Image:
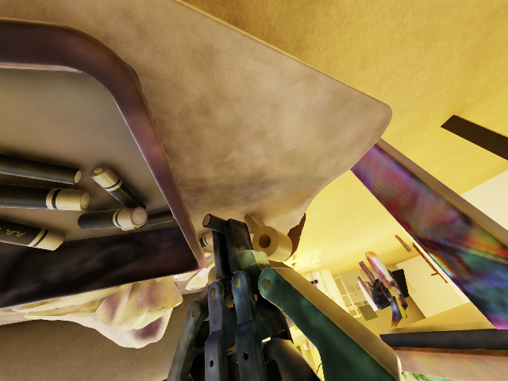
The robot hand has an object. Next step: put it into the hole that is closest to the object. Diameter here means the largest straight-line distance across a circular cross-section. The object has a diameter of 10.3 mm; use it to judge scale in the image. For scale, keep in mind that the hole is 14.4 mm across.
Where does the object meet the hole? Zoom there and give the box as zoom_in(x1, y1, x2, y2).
zoom_in(200, 180, 300, 280)
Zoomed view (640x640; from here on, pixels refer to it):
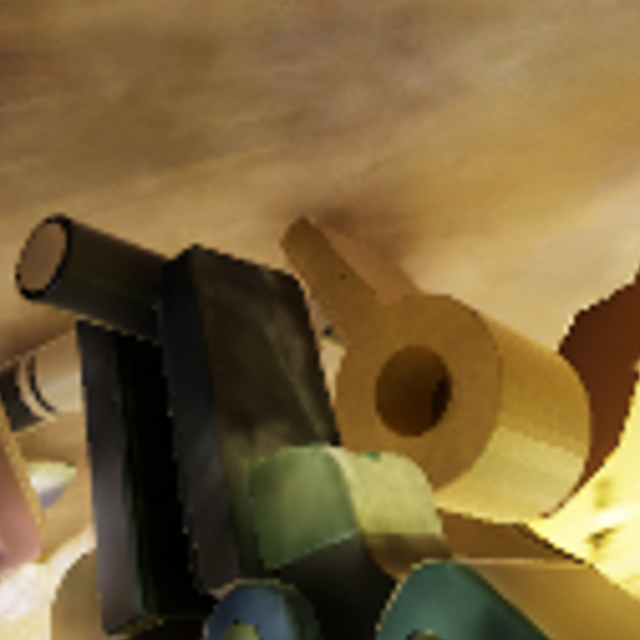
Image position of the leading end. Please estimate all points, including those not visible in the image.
(301, 350)
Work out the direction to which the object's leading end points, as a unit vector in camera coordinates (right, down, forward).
[0.63, 0.42, 0.66]
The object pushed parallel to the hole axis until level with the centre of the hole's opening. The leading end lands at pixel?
(410, 391)
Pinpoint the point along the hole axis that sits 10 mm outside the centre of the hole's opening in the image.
(376, 376)
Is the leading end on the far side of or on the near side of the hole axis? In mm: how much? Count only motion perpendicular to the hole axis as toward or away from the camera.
0.2 mm to the far side
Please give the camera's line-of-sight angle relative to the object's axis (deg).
44
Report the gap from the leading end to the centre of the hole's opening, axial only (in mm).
28.3
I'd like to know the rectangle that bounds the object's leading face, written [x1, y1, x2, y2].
[274, 313, 329, 387]
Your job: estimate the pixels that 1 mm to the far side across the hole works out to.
5.2
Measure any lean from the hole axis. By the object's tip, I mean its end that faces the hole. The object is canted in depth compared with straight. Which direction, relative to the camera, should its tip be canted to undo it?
Away from the camera
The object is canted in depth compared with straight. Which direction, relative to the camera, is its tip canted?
Toward the camera
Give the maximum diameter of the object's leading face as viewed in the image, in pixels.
76
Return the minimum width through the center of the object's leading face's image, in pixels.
53
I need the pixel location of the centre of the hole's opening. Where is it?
(412, 390)
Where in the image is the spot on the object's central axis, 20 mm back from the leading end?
(198, 312)
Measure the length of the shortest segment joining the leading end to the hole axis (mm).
0.4
